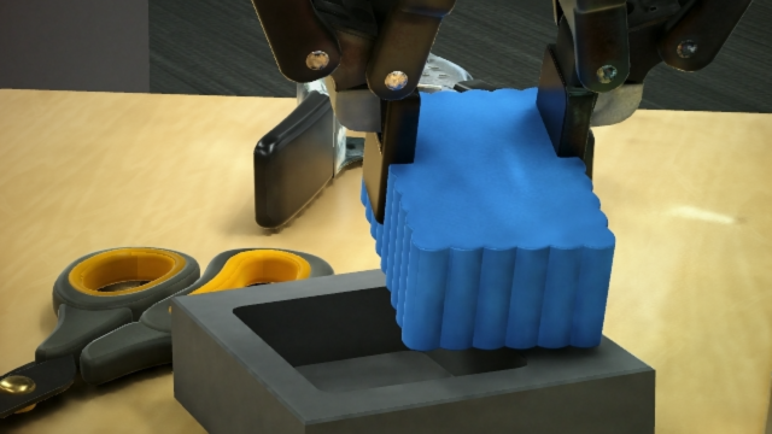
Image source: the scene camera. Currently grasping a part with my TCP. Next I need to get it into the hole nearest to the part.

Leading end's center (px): (477, 268)
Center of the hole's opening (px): (375, 335)
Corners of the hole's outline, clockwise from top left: (227, 308), (418, 281), (533, 365), (326, 397)
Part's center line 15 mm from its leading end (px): (484, 217)
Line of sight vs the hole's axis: 71°
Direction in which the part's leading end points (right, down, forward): [-0.09, 0.80, 0.60]
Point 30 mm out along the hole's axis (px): (373, 212)
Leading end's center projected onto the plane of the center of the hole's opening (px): (477, 321)

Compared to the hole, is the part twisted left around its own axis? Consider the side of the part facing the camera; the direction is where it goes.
Yes

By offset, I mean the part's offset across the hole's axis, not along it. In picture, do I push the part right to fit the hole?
No

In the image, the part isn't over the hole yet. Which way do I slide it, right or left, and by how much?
Left, 23.9 mm

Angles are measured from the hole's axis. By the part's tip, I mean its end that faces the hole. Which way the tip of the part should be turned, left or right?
It should be turned to the right.

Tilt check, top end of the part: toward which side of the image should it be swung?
Left

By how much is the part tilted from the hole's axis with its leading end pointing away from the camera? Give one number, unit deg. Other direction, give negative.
20

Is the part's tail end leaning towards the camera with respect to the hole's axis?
Yes

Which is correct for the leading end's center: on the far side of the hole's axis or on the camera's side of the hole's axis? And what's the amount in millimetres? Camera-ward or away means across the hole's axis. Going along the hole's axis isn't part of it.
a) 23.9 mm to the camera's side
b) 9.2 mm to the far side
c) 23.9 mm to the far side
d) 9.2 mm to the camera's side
b
